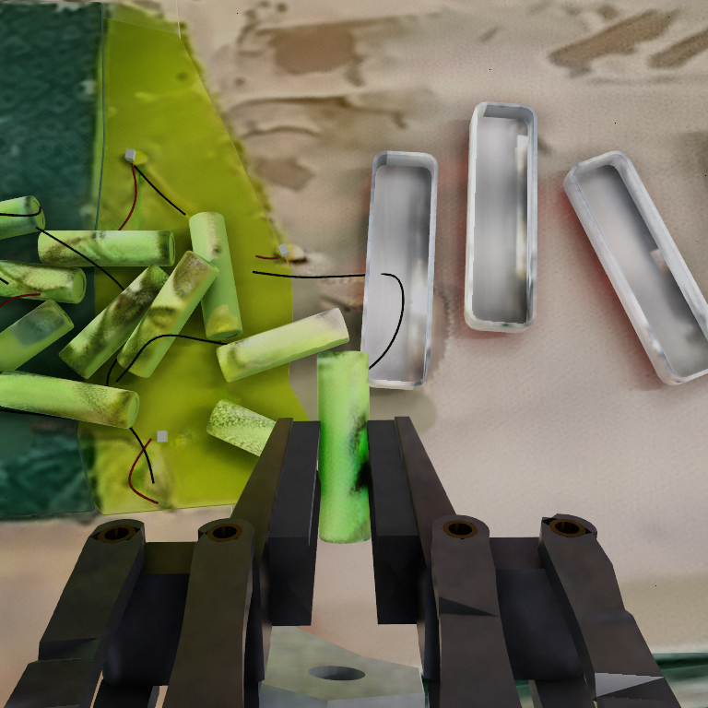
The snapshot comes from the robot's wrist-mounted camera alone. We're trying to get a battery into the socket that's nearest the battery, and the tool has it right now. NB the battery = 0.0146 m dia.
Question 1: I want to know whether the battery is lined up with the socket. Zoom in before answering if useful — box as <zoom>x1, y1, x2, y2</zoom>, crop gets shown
<zoom>70, 278, 500, 708</zoom>
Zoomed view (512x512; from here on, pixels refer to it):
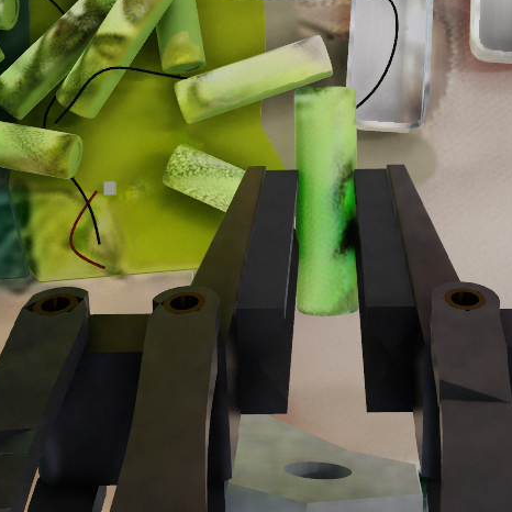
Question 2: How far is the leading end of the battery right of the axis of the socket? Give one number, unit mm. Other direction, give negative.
0
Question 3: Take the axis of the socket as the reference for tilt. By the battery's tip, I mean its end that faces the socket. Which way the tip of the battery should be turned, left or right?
It should be turned to the left.
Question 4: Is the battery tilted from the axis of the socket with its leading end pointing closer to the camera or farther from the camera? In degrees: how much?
farther, 8 deg
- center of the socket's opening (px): [317, 470]
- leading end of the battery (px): [328, 310]
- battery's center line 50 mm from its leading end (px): [325, 97]
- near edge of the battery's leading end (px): [328, 317]
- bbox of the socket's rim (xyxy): [283, 461, 351, 479]
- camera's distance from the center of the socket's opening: 19.2 cm
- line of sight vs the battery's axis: 79 deg
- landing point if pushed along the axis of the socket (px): [318, 470]
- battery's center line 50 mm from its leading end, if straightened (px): [340, 101]
